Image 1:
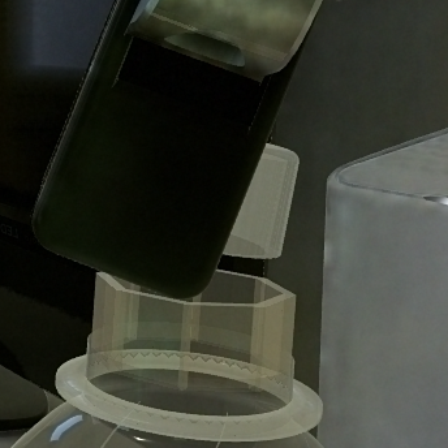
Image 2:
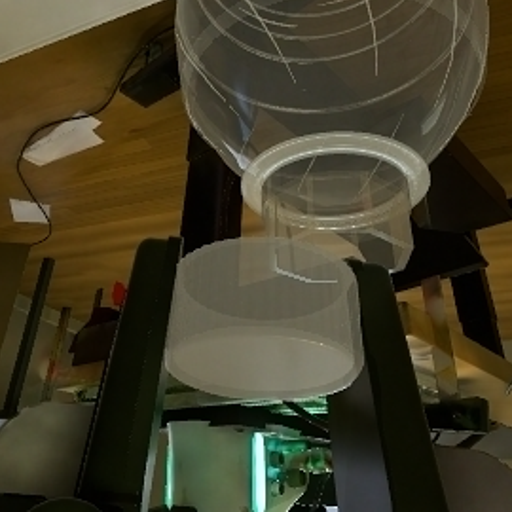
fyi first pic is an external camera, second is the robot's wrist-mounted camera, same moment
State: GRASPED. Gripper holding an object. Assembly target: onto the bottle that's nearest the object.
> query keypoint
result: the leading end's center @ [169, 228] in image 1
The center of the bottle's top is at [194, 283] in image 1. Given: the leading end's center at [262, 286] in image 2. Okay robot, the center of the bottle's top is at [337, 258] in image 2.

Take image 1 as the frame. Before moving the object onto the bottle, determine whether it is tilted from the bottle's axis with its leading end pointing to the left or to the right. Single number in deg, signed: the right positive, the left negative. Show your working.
Leading end at [169, 228]
10 mm back along its center line: [185, 154]
If it were straight, that would be at [174, 152]
The difference has a component of 10.9 px to the right
At about 7.71 px/mm, that's 10.9 / 7.71 = 1.4 mm
Its tail end leans asin(1.4 / 10) = 8° that way, so its leading end points to the left
Final answer: -8
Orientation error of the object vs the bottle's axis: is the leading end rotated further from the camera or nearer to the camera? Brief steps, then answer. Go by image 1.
If it were straight, the object would be seen about 81° from end-on
It's seen about 83° from end-on
Its tail end leans 83 - 81 = 2° further from the camera, so its leading end points nearer to the camera
Final answer: Nearer
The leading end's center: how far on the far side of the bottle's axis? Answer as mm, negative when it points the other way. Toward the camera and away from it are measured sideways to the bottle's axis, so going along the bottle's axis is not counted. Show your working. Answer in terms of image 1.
Image 1: leading end at [169, 228], bottle at [194, 283]
Image 2: leading end at [262, 286], bottle at [337, 258]
Let g be the gap along the axis, d the offset away from image 1's camera, and s the offset to the right in image 1
s ≈ -3.6 mm
In image 1 it looks 6.8 mm out along the axis: 0.98 g + 0.2 d = 6.8
In image 2 it looks -11.9 mm across the axis (right is positive): -0.92 d + 0.39 s = -11.9
Solving: g = 4.6 mm, d = 11.4 mm
Final answer: +11.4
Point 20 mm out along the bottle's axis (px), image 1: [205, 119]
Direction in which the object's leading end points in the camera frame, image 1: [-0.21, 0.98, 0.03]
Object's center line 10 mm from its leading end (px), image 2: [262, 348]
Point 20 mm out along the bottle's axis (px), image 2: [346, 393]
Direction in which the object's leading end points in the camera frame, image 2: [0.05, -0.76, 0.65]
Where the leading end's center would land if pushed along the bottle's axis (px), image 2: [263, 258]
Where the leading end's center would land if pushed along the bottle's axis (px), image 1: [166, 263]
